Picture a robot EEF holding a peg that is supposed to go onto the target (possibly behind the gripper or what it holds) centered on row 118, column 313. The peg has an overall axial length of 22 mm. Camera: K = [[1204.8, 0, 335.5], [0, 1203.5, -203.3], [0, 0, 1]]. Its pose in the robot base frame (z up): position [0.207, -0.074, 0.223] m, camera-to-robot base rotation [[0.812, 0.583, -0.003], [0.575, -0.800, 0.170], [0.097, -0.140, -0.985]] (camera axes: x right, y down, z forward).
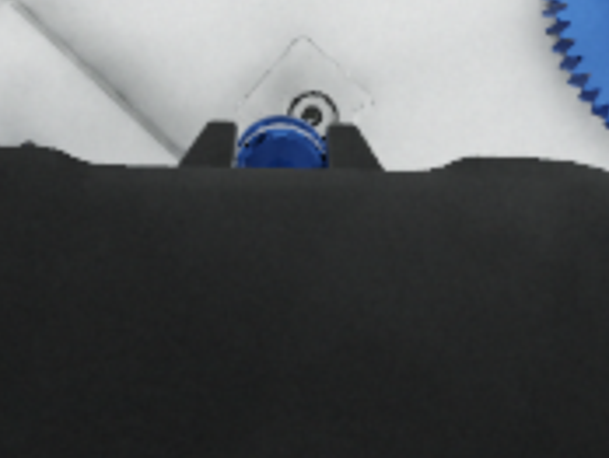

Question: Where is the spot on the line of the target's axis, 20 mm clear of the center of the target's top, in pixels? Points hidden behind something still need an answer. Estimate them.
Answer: [323, 135]
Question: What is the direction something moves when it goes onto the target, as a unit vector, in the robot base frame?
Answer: [0.00, 0.00, -1.00]
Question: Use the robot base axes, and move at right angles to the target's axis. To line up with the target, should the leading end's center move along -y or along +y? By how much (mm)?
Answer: +y, 7 mm
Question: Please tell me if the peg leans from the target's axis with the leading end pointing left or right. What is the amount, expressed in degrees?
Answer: Can't tell exactly from this view: somewhere between 7 deg left and 29 deg right. I'd look again from closer, or from another side.
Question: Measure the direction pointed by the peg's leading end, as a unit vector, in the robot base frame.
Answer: [0.06, 0.01, -1.00]
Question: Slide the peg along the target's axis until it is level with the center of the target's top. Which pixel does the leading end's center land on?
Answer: [275, 147]
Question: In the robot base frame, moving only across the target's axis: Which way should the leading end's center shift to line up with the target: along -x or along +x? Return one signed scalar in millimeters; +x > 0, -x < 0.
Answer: 2
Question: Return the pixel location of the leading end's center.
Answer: [280, 163]
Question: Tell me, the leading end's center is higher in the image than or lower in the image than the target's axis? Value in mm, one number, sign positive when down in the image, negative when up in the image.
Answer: 5
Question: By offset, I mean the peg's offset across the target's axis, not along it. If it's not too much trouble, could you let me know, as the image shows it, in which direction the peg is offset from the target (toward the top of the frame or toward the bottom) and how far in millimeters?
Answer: Toward the bottom of the frame, 5 mm
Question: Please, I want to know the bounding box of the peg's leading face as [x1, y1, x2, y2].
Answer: [232, 113, 329, 214]
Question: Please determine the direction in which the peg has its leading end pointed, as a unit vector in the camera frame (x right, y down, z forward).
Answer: [-0.04, 0.17, 0.99]
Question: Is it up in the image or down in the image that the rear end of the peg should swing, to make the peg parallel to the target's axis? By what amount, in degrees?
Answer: Unclear from this view: probably between 14 deg up and 21 deg down. I'd look again from closer, or from another side.
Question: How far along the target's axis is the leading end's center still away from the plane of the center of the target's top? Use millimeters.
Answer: Hard to tell when looking along the axis: roughly 1 to 22 mm. A side view would settle it.
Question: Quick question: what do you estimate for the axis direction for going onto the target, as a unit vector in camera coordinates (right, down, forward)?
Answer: [-0.10, 0.14, 0.99]
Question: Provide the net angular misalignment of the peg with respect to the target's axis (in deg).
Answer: 3 deg
